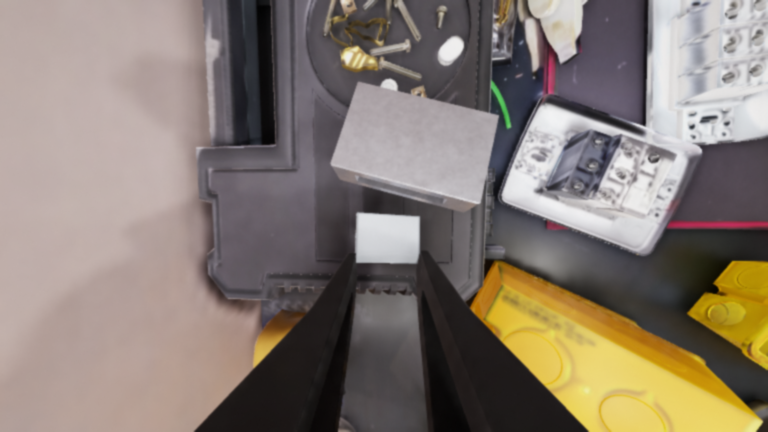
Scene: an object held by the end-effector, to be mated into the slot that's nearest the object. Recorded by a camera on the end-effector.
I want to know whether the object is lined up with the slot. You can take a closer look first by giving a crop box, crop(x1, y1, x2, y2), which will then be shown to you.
crop(330, 150, 480, 300)
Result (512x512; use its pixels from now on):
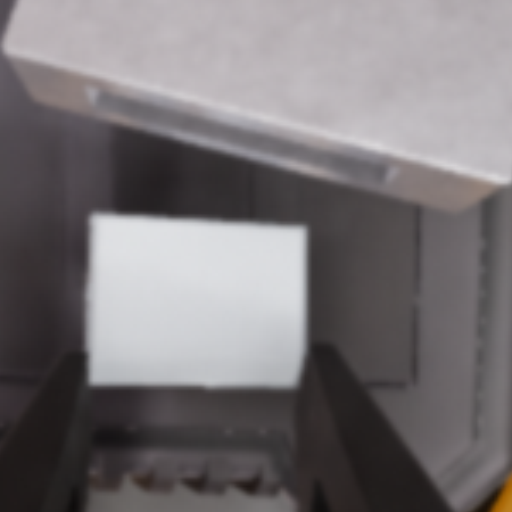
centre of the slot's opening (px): [239, 137]
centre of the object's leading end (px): [201, 221]
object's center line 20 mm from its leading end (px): [196, 383]
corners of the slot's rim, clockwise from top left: [85, 86], [401, 169], [384, 185], [93, 107]
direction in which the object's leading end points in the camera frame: [0.03, -0.99, 0.14]
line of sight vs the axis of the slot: 73°
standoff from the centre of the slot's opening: 5.7 mm
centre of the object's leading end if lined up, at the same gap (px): [224, 190]
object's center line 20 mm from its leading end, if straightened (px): [157, 377]
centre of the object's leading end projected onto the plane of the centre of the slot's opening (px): [212, 179]

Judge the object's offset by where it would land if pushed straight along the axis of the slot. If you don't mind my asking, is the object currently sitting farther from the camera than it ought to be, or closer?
farther

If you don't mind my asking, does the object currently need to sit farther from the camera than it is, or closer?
closer

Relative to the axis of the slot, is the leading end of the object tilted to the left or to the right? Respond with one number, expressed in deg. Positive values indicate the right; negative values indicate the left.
-14

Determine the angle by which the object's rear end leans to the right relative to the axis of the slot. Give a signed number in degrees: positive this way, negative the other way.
14

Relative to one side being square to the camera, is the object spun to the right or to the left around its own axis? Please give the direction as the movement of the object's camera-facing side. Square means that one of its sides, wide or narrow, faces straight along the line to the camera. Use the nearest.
right

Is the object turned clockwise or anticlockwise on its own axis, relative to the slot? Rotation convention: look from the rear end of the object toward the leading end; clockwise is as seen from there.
clockwise

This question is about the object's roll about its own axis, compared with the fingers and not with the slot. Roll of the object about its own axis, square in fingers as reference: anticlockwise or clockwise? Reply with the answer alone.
clockwise
